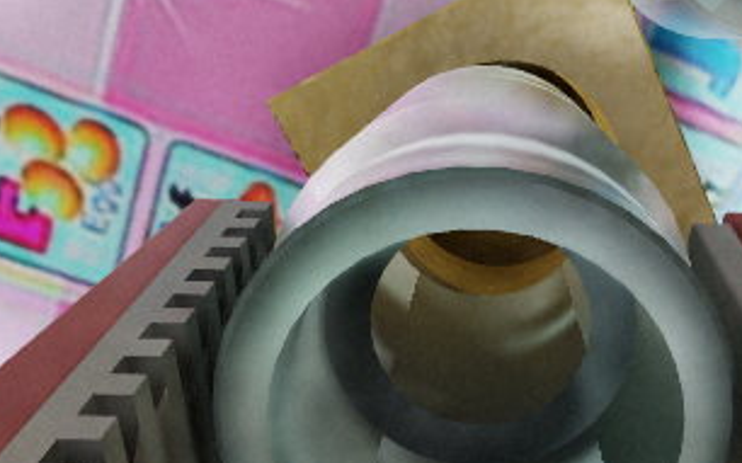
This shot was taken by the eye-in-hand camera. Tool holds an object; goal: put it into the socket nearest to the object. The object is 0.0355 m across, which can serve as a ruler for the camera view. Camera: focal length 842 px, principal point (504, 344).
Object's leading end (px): (486, 197)
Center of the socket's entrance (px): (505, 184)
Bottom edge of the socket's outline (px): (505, 297)
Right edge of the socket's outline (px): (622, 183)
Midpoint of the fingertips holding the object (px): (481, 311)
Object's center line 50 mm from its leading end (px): (481, 310)
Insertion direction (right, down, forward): [-0.05, -0.35, 0.94]

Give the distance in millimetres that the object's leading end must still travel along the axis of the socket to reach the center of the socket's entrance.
Unclear from nearly end-on: about 6 to 20 mm. A look from the side would help.
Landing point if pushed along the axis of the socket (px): (484, 183)

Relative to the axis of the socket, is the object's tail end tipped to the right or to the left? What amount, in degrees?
Left, 2 degrees

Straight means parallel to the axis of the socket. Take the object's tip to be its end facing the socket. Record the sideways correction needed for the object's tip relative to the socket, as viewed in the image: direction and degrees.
Left, 2°

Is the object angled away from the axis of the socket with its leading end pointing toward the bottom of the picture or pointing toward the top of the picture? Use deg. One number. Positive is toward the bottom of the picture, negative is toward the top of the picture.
-1

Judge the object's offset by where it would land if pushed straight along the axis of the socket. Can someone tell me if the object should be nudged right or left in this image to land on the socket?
It should be nudged right.

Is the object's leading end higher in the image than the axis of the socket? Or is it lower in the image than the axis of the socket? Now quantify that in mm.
0 mm
